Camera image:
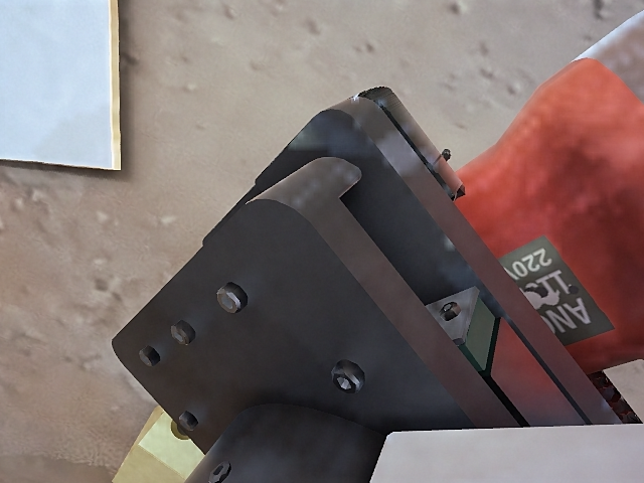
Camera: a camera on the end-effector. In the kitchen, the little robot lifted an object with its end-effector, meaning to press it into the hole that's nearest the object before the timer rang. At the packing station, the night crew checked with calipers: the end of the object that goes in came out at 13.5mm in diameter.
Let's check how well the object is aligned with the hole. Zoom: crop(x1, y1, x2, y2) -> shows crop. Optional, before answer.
crop(140, 373, 250, 483)
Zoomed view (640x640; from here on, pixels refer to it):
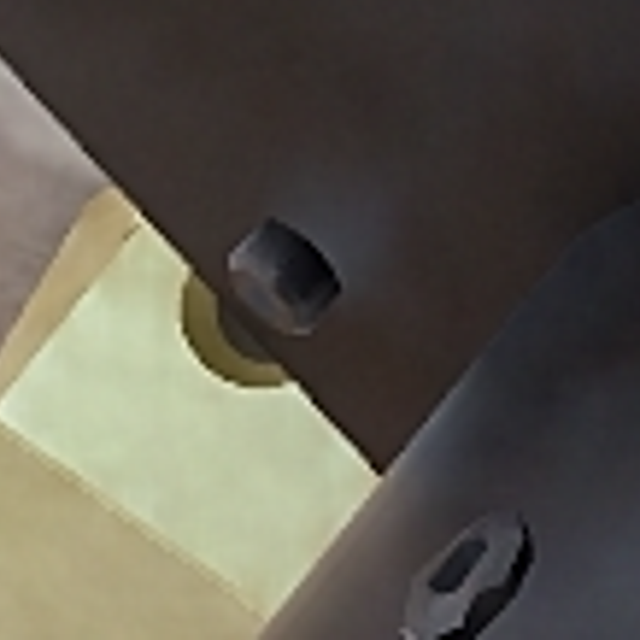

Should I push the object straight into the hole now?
No. Swing the object's back end 13° left and 12° away from the camera, pivoting on its leading end. Then guide it straight in.
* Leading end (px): [270, 299]
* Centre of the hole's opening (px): [257, 311]
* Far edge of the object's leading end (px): [310, 250]
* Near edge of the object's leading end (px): [227, 351]
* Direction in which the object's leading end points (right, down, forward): [-0.67, 0.50, 0.55]
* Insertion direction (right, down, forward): [-0.56, 0.74, 0.38]
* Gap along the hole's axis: 1.9 mm
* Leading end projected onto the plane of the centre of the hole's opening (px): [261, 310]
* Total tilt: 18°
